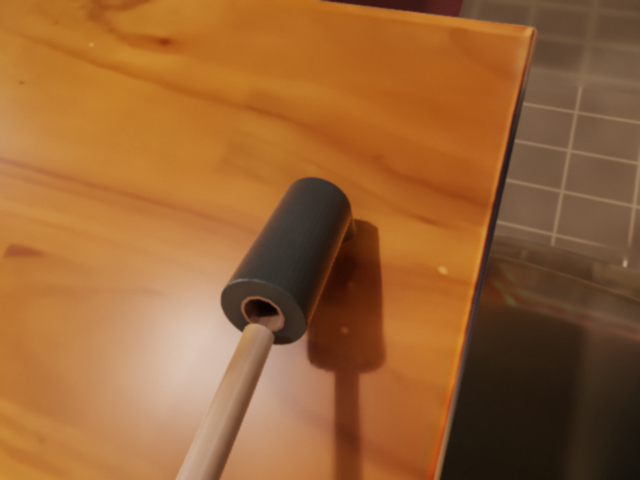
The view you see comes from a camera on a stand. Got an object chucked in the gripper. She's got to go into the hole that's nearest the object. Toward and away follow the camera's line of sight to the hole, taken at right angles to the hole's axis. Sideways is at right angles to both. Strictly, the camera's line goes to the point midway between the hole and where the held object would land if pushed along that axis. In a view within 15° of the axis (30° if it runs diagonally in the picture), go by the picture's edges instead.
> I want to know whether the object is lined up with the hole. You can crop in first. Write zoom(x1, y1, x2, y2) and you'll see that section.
zoom(160, 240, 330, 410)
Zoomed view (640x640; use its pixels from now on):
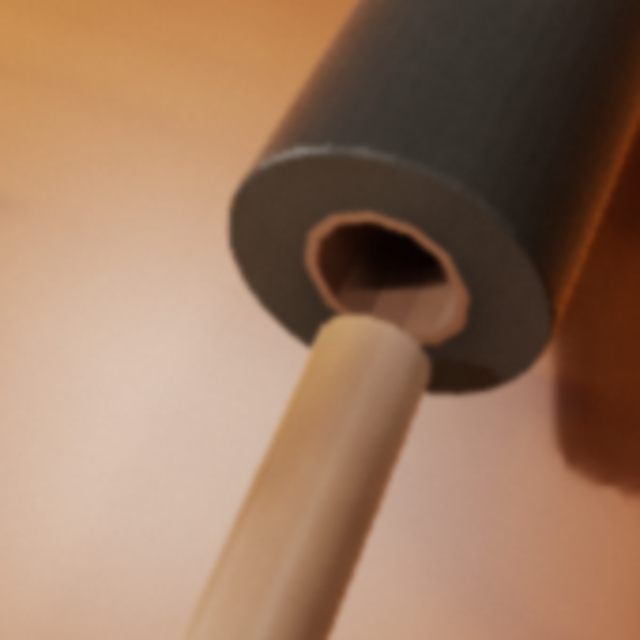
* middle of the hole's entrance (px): (386, 280)
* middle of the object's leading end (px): (377, 348)
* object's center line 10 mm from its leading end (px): (326, 465)
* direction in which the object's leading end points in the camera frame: [0.26, -0.66, 0.71]
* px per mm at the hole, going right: 13.4
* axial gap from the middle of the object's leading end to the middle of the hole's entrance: 5 mm
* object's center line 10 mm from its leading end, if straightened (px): (322, 459)
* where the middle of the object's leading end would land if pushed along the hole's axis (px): (402, 299)
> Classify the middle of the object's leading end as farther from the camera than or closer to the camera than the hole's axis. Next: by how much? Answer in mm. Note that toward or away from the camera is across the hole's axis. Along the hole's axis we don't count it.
farther, 1 mm
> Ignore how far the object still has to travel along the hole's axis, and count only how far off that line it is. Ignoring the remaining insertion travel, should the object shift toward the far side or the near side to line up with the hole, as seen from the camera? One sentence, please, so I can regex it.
It should shift toward the near side.
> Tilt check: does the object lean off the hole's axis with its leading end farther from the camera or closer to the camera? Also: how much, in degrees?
closer, 3°
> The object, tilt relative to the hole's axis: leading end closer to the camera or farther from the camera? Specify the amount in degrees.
closer, 3°
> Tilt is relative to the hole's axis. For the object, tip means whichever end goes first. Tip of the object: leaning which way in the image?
Left
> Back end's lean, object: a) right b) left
a
